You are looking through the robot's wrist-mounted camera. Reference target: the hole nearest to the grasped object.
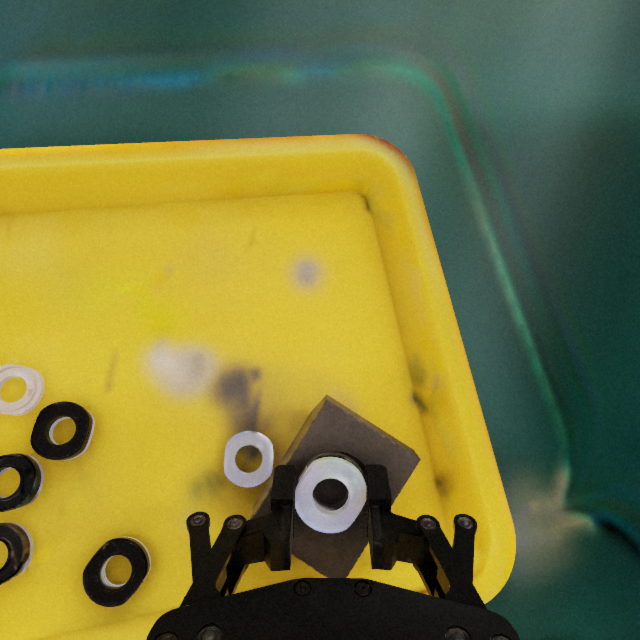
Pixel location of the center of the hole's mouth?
(335, 489)
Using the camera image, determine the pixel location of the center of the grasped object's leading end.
(330, 486)
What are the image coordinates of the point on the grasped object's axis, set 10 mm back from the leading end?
(330, 497)
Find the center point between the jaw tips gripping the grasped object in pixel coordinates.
(330, 488)
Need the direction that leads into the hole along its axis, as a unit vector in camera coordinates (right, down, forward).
[0.01, 0.03, 1.00]
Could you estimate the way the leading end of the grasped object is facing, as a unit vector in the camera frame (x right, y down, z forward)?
[0.00, -0.03, 1.00]
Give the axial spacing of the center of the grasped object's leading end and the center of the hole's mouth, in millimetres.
8.6
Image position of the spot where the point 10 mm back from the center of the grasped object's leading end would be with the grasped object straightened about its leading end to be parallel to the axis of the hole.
(330, 495)
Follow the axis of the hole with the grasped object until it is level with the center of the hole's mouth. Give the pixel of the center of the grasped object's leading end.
(330, 479)
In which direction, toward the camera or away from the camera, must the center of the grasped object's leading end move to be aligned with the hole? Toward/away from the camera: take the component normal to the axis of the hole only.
Away
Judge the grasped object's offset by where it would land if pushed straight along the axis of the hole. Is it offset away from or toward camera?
Toward
